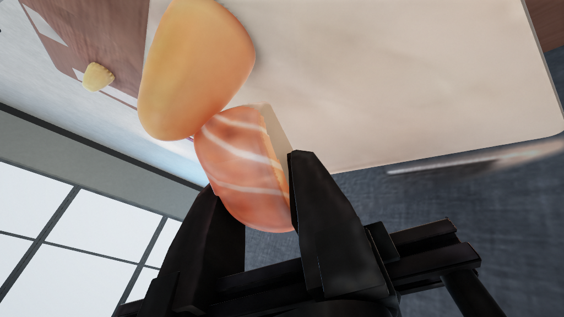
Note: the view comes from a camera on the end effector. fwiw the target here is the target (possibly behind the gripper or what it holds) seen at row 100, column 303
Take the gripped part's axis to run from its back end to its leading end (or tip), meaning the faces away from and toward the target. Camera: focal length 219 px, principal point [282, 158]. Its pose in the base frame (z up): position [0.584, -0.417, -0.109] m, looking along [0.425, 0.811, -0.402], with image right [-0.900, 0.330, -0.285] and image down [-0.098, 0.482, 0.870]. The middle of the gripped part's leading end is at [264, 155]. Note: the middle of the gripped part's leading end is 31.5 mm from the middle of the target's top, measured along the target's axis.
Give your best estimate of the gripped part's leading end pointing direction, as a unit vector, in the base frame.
[0.23, 0.35, -0.91]
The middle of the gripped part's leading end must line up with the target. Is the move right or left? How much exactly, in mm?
Right, 9.1 mm
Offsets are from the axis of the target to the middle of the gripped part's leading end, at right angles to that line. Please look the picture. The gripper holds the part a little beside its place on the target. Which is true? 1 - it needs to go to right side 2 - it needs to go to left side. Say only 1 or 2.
1
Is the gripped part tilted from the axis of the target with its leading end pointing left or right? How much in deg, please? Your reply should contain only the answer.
Left, 2°
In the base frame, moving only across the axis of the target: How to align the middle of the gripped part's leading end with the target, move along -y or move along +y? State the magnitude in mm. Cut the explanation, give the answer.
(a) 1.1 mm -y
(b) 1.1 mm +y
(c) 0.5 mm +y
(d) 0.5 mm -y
a
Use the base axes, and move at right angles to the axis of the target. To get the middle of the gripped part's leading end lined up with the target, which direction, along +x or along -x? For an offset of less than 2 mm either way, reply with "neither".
-x
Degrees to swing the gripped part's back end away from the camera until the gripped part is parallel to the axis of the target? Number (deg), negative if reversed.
+25
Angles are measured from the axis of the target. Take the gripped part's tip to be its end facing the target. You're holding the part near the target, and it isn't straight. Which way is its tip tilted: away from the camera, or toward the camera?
away
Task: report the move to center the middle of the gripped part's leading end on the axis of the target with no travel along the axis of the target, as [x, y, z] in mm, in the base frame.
[-11.1, -1.1, 0.0]
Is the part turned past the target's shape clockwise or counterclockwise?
clockwise
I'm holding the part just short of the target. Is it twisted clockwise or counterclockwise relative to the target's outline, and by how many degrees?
Clockwise, 24 degrees.
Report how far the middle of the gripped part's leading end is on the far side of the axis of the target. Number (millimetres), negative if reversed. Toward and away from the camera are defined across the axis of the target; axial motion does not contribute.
+6.5
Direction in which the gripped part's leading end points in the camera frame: [0.17, -0.64, 0.75]
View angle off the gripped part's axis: 42°
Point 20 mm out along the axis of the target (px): [293, 134]
